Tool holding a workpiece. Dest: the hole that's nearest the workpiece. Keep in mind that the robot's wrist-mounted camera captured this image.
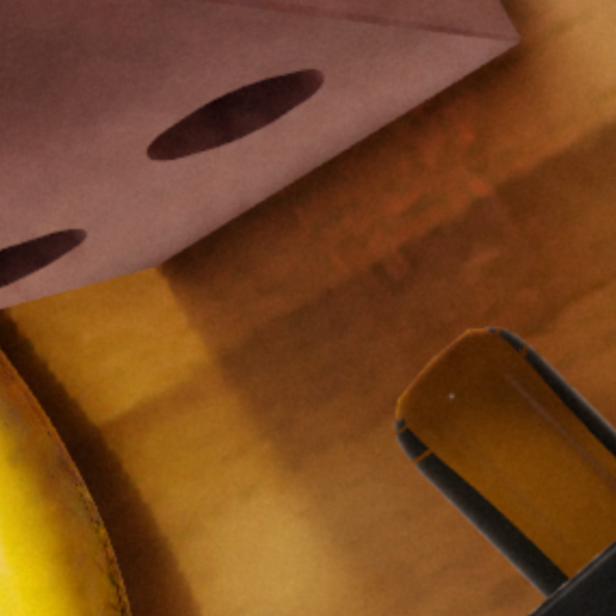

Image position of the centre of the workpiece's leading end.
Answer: [430, 360]

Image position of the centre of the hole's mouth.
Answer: [239, 115]

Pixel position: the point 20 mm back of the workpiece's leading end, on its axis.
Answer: [569, 500]

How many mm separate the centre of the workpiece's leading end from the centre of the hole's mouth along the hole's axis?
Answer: 30.0 mm

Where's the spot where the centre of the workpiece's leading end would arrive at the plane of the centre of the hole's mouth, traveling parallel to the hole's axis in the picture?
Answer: [285, 98]

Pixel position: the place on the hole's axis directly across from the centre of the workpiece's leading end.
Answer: [387, 386]

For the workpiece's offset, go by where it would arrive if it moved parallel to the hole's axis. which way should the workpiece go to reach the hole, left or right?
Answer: left

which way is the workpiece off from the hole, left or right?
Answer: right

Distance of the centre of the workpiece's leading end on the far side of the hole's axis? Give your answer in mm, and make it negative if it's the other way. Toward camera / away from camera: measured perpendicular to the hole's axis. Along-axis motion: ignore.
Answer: 1.5

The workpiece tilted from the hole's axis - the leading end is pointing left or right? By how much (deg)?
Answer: left, 15.6°

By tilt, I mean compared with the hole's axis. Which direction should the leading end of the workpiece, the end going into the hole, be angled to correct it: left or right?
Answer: right
